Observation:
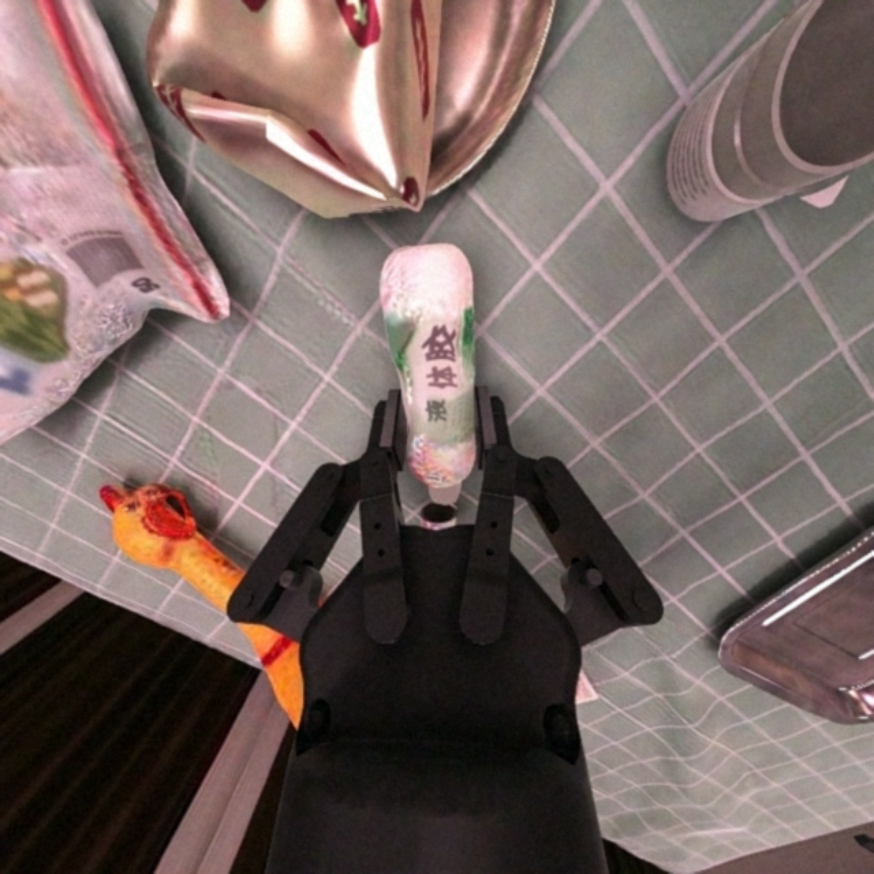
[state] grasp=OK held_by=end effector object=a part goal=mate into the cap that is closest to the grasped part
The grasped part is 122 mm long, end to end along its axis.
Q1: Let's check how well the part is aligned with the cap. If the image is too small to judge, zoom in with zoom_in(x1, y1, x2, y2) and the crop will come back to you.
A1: zoom_in(330, 390, 520, 580)
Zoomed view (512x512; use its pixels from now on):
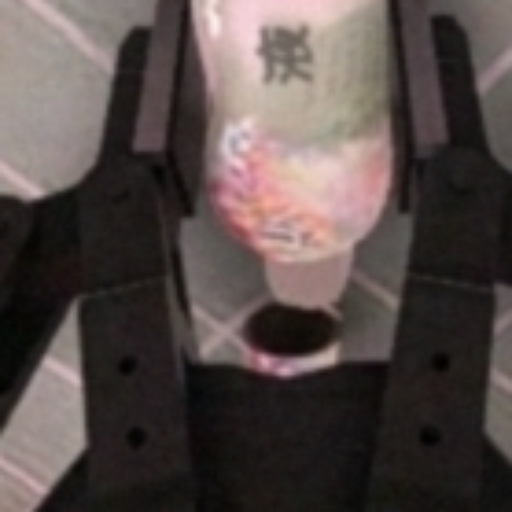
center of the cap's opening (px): (292, 327)
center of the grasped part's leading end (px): (311, 281)
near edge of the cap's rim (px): (292, 356)
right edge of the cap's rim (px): (335, 327)
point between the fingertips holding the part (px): (292, 46)
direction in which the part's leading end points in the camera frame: [0.09, 0.89, 0.45]
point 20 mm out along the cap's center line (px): (290, 250)
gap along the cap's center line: 14 mm
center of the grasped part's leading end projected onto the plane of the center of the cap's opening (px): (311, 334)
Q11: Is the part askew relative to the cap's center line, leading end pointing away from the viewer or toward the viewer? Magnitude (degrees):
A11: 3.6° away
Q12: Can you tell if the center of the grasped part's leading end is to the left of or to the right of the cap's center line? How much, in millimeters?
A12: 4 mm right
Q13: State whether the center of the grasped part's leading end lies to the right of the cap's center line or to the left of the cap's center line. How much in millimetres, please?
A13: 4 mm right
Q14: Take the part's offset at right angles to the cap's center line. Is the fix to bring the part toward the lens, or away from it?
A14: Away from the lens, 3 mm.
